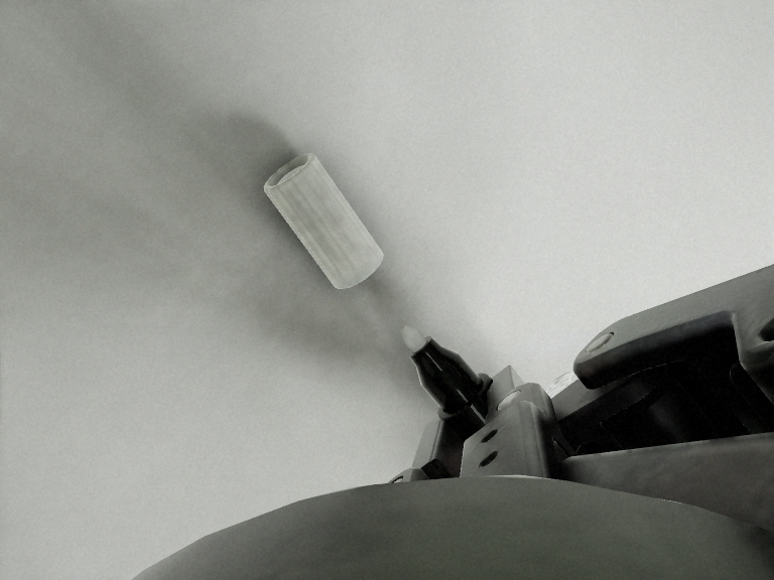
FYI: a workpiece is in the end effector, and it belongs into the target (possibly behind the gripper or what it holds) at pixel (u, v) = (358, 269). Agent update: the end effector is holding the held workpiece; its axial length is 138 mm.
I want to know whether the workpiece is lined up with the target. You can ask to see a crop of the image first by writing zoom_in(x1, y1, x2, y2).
zoom_in(270, 180, 510, 420)
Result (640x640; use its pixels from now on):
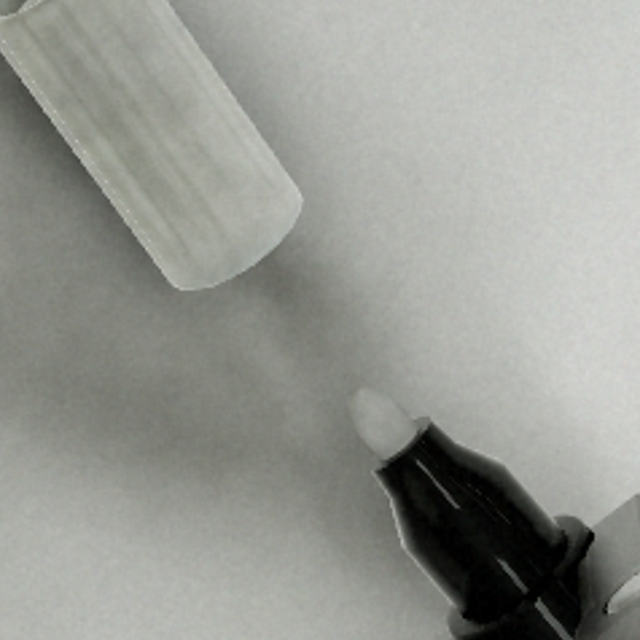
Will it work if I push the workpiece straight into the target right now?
No. Tilt the workpiece's tail end 5 degrees left and 15 degrees away from the camera, pivoting on its leading end. Shift the workpiece 9.9 mm away from the camera. Then slide it straight in.
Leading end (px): [353, 389]
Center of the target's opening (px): [236, 239]
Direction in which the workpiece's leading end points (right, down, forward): [-0.64, -0.74, -0.18]
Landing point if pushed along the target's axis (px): [271, 275]
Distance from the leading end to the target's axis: 9.9 mm
